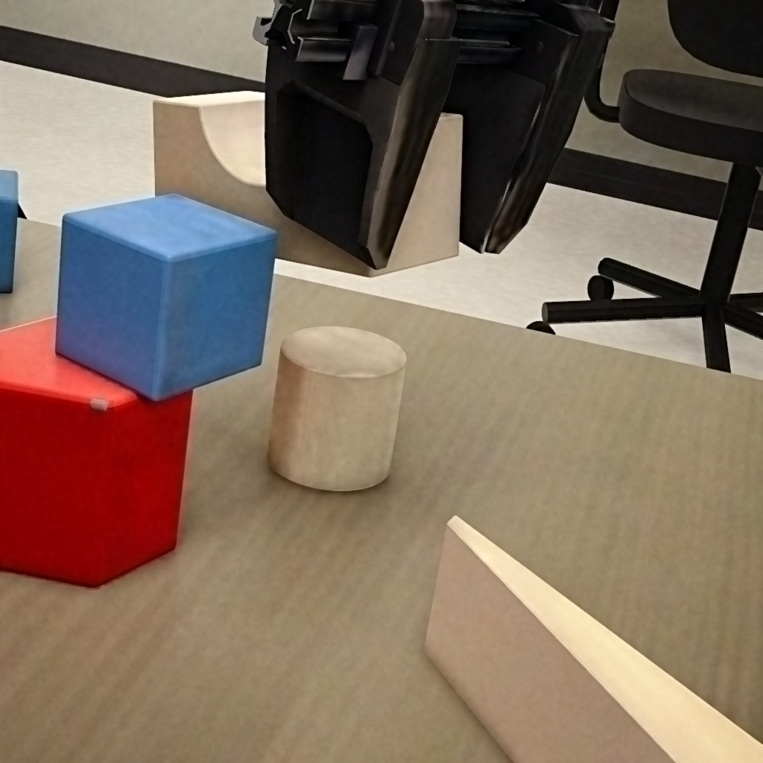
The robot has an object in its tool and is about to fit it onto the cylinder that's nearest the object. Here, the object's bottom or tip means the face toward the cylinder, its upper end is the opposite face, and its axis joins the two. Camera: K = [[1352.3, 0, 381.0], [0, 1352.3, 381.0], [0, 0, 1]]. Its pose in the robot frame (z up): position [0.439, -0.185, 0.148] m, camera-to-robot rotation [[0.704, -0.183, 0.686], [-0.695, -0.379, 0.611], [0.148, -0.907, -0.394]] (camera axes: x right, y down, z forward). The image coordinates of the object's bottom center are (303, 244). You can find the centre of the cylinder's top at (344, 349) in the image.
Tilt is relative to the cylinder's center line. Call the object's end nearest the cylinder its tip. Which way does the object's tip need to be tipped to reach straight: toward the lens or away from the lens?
Away from the lens, by 6°.

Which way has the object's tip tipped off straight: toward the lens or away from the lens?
Toward the lens, by 6°.

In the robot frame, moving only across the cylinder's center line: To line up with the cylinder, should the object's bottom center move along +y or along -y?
+y

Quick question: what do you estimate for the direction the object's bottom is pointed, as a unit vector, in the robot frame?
[0.02, -0.17, -0.99]

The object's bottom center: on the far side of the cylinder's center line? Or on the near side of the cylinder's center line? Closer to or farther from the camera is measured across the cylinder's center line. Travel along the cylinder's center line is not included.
Near side

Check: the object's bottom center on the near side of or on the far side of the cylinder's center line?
Near side

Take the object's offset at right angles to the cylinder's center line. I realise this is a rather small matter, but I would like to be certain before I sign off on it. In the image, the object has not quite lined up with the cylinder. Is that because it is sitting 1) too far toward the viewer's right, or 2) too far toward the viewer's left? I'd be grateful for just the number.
2

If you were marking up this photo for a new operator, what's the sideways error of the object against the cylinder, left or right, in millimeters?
Left, 12.2 mm

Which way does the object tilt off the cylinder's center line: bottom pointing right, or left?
Right

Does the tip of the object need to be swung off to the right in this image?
No.

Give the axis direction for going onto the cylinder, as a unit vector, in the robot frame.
[0.00, 0.00, -1.00]
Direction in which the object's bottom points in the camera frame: [-0.02, 0.95, 0.30]
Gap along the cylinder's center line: 28.2 mm
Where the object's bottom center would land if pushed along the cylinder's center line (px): (287, 365)
